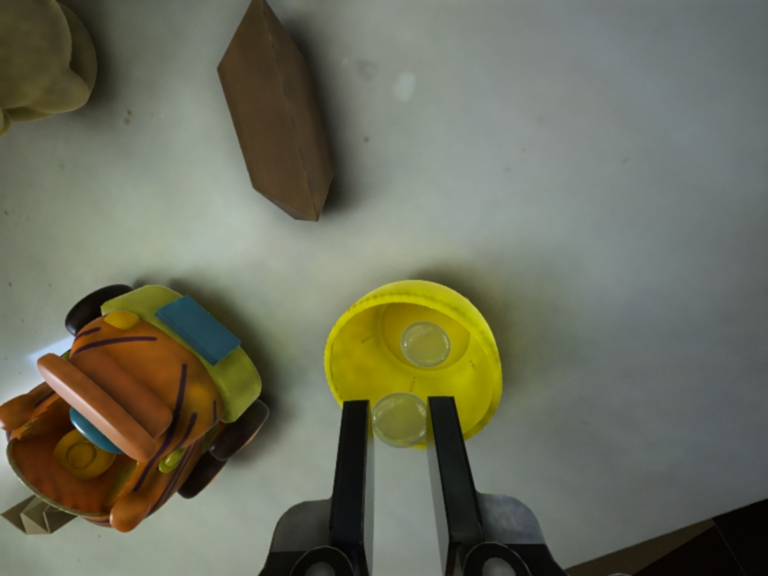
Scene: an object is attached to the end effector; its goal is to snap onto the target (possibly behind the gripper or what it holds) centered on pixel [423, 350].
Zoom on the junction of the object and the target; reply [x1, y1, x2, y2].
[320, 310, 490, 480]
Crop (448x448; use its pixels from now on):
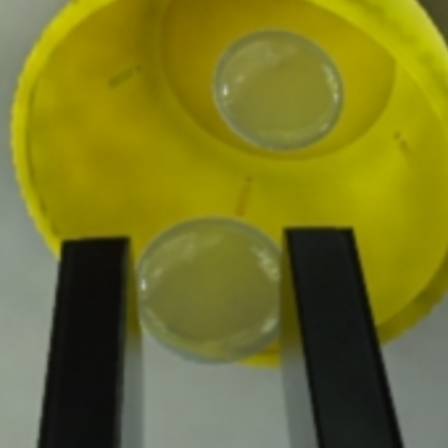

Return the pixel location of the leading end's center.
[213, 274]

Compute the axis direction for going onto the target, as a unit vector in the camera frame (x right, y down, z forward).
[0.26, -0.35, 0.90]

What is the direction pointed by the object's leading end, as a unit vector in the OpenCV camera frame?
[0.01, -0.43, 0.90]

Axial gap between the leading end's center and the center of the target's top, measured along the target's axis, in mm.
32.9 mm

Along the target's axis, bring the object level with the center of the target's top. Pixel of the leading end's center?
[261, 126]

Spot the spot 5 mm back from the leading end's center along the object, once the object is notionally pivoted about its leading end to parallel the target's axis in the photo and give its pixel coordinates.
[203, 304]

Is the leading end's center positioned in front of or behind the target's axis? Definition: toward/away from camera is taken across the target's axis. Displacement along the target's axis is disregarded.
behind

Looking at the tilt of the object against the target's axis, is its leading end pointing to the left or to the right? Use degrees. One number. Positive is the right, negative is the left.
-15
